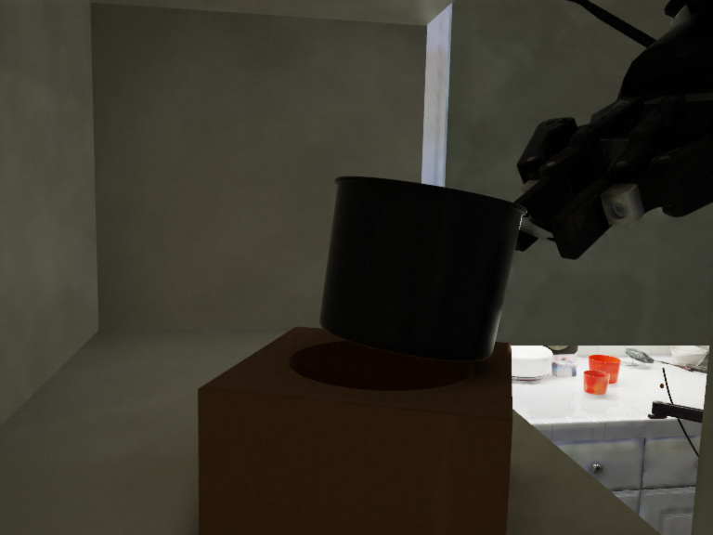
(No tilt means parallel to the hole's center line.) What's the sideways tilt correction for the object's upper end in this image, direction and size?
Left, 8°
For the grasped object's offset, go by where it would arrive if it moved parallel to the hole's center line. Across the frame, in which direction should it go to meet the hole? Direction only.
left
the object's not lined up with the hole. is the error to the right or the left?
to the right
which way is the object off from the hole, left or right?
right
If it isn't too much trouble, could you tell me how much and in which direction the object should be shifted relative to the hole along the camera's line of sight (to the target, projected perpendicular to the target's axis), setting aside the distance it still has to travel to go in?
5.2 mm toward the camera
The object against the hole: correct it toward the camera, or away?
toward the camera
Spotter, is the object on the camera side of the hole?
No
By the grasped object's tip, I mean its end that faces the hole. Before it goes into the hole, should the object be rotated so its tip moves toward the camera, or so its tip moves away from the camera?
It should be rotated so its tip moves away from the camera.
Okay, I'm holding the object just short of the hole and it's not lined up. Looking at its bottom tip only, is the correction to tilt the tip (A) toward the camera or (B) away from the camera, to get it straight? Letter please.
B
